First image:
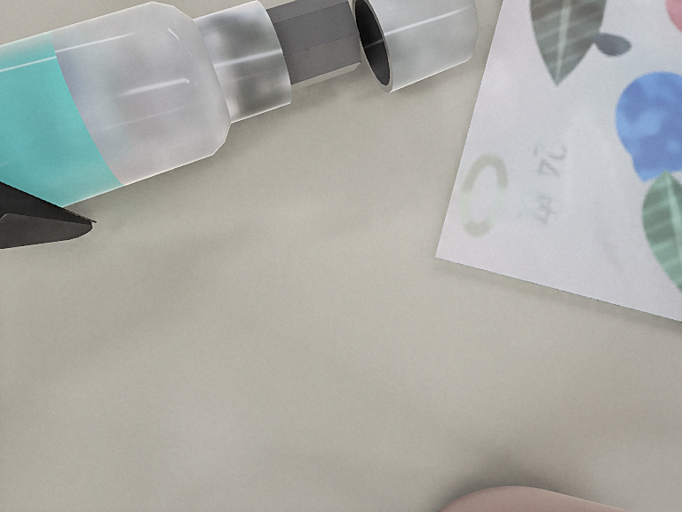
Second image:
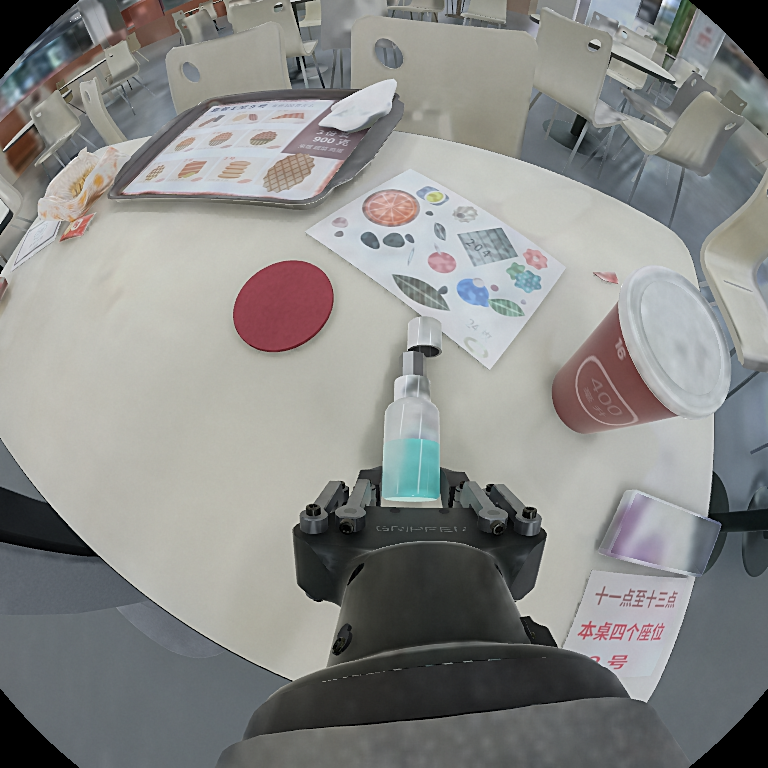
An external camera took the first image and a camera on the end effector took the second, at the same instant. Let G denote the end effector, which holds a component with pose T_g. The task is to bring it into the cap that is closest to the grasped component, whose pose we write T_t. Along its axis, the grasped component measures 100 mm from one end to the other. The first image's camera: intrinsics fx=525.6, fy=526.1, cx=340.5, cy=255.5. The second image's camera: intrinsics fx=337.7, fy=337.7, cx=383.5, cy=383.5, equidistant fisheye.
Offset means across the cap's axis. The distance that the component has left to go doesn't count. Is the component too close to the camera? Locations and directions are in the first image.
No.
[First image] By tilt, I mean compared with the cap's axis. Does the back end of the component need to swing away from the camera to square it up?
Yes
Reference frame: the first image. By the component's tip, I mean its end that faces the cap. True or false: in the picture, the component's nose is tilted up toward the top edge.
False
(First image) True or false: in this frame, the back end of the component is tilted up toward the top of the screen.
True
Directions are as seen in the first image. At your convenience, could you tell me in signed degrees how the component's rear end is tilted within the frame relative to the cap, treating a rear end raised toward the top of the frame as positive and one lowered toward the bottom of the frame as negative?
+3°
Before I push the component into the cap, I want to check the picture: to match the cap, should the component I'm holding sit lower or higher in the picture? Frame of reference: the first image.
lower
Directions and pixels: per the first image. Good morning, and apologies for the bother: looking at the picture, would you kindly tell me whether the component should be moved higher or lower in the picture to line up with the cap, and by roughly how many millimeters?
Lower, by 5.1 mm
